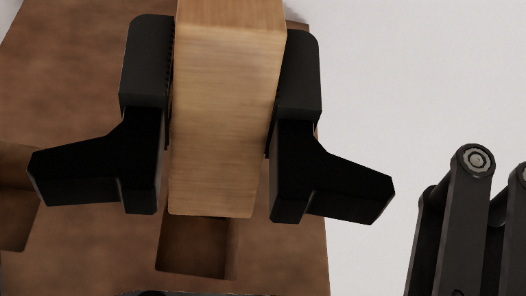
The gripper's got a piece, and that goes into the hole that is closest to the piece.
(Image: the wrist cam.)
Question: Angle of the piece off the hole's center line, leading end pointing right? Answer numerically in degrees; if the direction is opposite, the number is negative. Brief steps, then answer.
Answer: Leading end at (211, 165)
30 mm back along its center line: (223, 52)
If it were straight, that would be at (239, 58)
The difference has a component of 16.6 px left
At about 5.45 px/mm, that's 16.6 / 5.45 = 3.0 mm
Its back end leans asin(3.0 / 30) = 6° that way, so its leading end points right
=> 6

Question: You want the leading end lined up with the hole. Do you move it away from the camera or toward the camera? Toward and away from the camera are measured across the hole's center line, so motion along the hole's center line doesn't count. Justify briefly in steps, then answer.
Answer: Leading end at (211, 165), hole at (201, 221)
Gap along the axis ≈ 27.3 mm
Pushed straight in, it lands at (192, 236)
Its miss has a component of 16.6 px toward the camera
Scale that way ≈ 3.21 px/mm
Offset = 16.6 / 3.21 = 5.2 mm
=> Away

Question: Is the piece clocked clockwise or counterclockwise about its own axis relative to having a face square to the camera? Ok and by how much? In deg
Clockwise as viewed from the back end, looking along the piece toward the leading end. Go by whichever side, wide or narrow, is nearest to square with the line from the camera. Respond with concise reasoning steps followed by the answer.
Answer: Across its leading end, its midline runs from (172, 163) to (249, 167)
Square to the camera, that would run from (172, 161) to (249, 169)
So it's rolled about 4° counterclockwise
=> 4 degrees counterclockwise

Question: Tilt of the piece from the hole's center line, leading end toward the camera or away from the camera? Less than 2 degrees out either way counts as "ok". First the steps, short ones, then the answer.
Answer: Leading end at (211, 165)
30 mm back along its center line: (223, 52)
If it were straight, that would be at (239, 58)
The difference has a component of 2.3 px away from the camera
At about 3.29 px/mm, that's 2.3 / 3.29 = 0.7 mm
Its back end leans asin(0.7 / 30) = 1° that way, so its leading end points toward the camera
=> ok

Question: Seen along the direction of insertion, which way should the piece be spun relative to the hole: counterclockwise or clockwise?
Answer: It should be spun clockwise.

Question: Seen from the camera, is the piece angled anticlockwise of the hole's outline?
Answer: Yes
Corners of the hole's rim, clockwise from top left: (170, 168), (241, 179), (236, 281), (154, 270)
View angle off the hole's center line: 37 degrees
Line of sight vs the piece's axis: 44 degrees
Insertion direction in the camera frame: [-0.23, 0.67, 0.70]
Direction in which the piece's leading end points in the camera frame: [-0.14, 0.71, 0.69]
